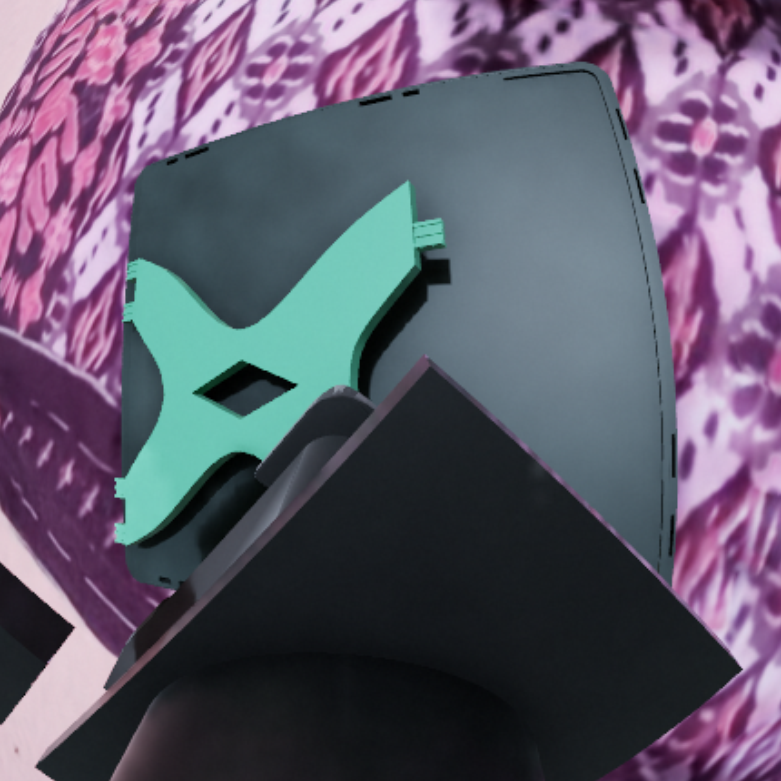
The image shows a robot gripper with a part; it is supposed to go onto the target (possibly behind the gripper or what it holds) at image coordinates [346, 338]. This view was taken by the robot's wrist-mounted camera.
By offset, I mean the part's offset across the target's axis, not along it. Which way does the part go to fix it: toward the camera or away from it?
Toward the camera, 24.1 mm.
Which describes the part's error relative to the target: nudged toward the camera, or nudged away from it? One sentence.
It's nudged away from the camera.
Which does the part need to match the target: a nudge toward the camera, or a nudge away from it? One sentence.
It needs a nudge toward the camera.
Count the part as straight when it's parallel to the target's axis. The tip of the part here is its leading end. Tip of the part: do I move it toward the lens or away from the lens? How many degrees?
Away from the lens, 6°
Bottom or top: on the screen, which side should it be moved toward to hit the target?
top
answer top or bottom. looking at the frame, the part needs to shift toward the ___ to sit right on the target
top
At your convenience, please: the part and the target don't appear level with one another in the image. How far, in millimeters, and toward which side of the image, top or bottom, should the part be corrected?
Toward the top, 26.8 mm
